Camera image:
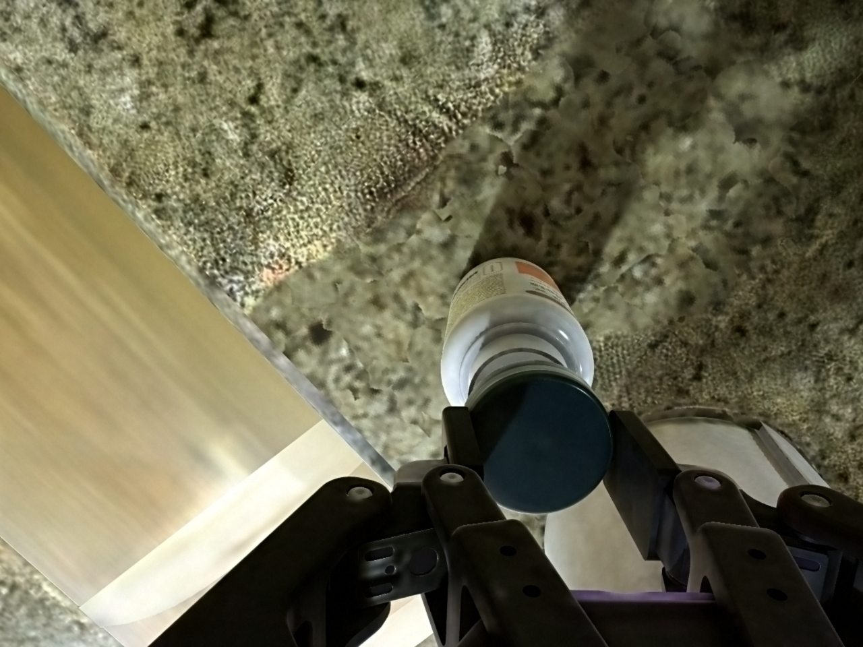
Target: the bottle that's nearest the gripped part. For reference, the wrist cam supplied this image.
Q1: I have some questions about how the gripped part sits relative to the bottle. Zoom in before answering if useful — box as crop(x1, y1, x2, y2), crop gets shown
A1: crop(390, 350, 600, 560)
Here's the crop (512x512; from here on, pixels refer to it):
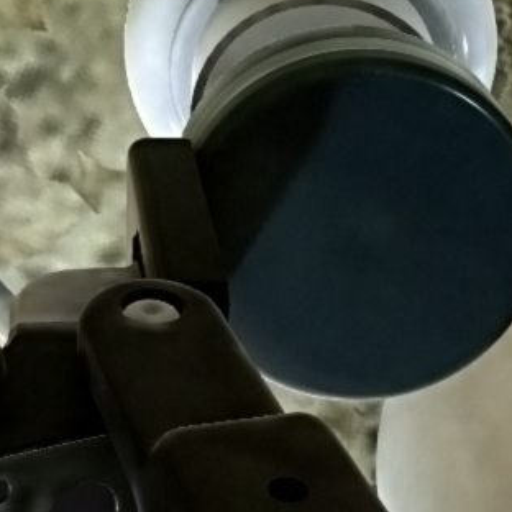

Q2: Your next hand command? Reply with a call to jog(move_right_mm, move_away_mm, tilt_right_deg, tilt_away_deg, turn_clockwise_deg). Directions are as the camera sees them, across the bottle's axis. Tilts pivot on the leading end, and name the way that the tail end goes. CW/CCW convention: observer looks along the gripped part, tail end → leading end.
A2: jog(-1.1, -5.3, -4, 2, 0)

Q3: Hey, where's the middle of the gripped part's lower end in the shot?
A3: (343, 189)

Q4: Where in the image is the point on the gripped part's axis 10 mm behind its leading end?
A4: (357, 225)

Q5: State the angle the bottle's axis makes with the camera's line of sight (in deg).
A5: 23

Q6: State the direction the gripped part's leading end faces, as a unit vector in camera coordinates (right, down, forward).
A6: [0.01, -0.23, 0.97]

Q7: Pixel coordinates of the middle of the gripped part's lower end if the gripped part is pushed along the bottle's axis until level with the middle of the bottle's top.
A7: (337, 157)
